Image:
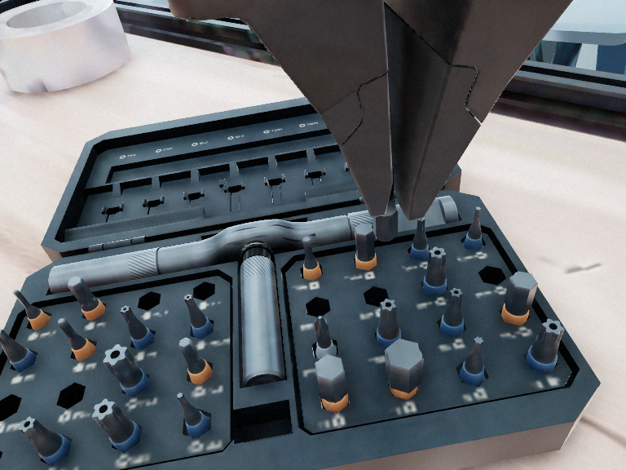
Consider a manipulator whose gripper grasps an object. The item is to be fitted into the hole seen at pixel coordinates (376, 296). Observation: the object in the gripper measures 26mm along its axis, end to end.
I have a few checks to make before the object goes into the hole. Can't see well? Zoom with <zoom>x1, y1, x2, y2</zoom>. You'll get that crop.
<zoom>320, 210, 480, 370</zoom>
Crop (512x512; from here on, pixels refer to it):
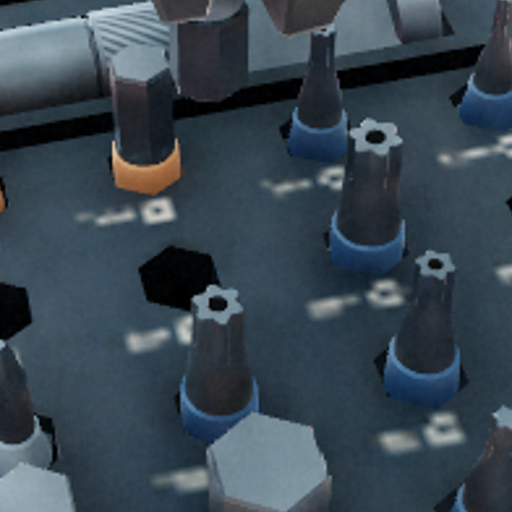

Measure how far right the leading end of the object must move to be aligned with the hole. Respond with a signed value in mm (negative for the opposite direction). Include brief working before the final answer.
Bottom at (208, 81), hole at (180, 277)
Gap along the axis ≈ 16.0 mm
Pushed straight in, it lands at (211, 199)
Its miss has a component of 33.8 px right
Scale that way ≈ 10.46 px/mm
Offset = 33.8 / 10.46 = 3.2 mm
=> -3.2

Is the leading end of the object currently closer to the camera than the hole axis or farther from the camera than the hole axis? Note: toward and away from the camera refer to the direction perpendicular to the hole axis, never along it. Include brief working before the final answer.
Bottom at (208, 81), hole at (180, 277)
Gap along the axis ≈ 16.0 mm
Pushed straight in, it lands at (211, 199)
Its miss has a component of 77.6 px farther from the camera
Scale that way ≈ 7.83 px/mm
Offset = 77.6 / 7.83 = 9.9 mm
=> Farther

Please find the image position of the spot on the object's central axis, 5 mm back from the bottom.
(208, 39)

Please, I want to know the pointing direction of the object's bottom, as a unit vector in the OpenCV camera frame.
[0.10, 0.74, 0.67]

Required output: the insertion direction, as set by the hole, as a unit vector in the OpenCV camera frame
[0.12, 0.73, 0.67]

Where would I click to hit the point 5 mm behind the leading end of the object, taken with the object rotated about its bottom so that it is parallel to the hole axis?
(207, 40)

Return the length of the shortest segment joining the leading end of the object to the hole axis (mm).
10.4 mm
